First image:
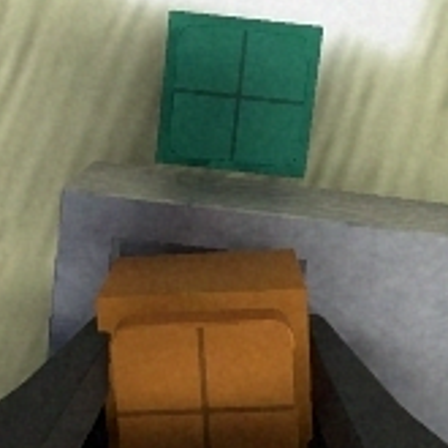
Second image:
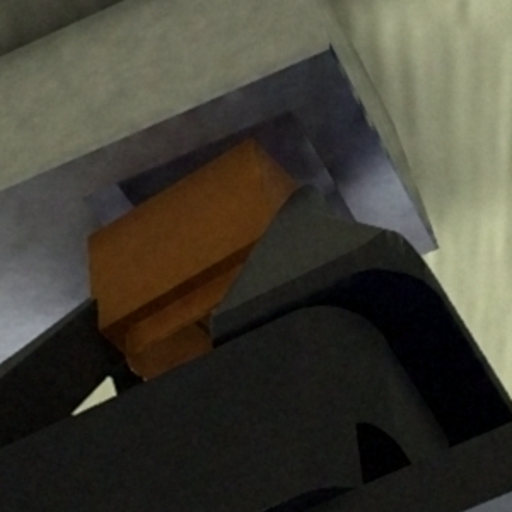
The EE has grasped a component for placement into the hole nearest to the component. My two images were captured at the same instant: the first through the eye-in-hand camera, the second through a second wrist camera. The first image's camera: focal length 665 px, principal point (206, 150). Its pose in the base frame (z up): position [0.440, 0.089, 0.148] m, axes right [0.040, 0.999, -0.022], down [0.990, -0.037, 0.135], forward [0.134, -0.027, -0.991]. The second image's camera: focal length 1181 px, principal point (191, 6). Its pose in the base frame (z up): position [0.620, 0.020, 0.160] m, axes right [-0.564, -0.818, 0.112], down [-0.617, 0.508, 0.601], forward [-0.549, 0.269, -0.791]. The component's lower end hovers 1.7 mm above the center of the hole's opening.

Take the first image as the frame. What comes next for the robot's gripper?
Roll the component 10° clockwise, as seen from its tail end. Shift the component 0.0022 m left and 0.0016 m farther from the camera. Then guide it straight in.
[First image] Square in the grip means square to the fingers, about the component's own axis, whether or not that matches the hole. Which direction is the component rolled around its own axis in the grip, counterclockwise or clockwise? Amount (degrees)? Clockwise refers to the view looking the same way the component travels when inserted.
5° counterclockwise
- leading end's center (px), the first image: (210, 338)
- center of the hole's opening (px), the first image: (197, 342)
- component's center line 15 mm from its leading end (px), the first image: (207, 380)
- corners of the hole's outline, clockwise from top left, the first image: (111, 235), (307, 259), (280, 444), (92, 421)
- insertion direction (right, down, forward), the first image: [0.02, -0.13, 0.99]
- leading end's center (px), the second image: (225, 241)
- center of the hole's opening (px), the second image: (231, 222)
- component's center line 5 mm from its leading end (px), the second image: (230, 265)
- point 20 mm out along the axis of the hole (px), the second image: (250, 324)
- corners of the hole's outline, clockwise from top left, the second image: (80, 197), (290, 108), (371, 245), (180, 321)
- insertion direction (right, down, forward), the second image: [-0.11, -0.60, 0.79]
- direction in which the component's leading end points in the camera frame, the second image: [-0.11, -0.58, 0.81]
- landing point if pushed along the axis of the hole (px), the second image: (224, 233)
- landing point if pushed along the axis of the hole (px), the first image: (210, 334)
